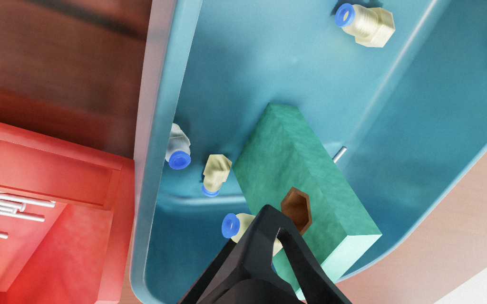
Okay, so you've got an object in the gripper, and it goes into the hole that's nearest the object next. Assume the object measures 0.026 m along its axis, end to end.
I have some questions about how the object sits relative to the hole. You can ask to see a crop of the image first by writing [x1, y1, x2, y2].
[140, 124, 320, 304]
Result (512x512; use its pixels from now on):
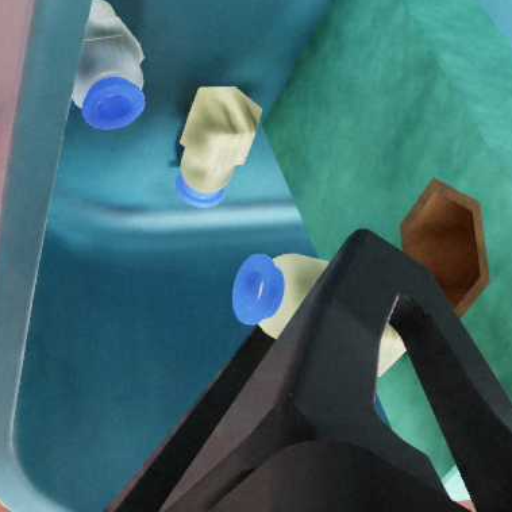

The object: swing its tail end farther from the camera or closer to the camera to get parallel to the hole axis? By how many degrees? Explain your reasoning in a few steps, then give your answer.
If it were straight, the object would be seen about 54° from end-on
It's seen about 52° from end-on
Its tail end leans 54 - 52 = 2° closer to the camera, so its leading end points farther from the camera
Final answer: Farther, 2 deg

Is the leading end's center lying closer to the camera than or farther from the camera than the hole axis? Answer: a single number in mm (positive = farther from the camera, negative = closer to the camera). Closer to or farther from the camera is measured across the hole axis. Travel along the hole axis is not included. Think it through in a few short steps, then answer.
Leading end at [384, 318], hole at [442, 252]
Gap along the axis ≈ 9.7 mm
Pushed straight in, it lands at [432, 316]
Its miss has a component of 12.3 px farther from the camera
Scale that way ≈ 3.78 px/mm
Offset = 12.3 / 3.78 = 3.3 mm
Final answer: 3.3

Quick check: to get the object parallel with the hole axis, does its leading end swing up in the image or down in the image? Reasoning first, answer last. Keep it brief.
Leading end at [384, 318]
20 mm back along its center line: [282, 295]
If it were straight, that would be at [277, 321]
The difference has a component of 26.6 px up in the image
At about 6.71 px/mm, that's 26.6 / 6.71 = 4.0 mm
Its tail end leans asin(4.0 / 20) = 12° that way, so its leading end points down in the image
Final answer: Up

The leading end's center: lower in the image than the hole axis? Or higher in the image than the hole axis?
Lower
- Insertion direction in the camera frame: [0.86, 0.08, 0.51]
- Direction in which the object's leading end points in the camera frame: [0.81, 0.28, 0.51]
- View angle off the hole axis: 51 deg
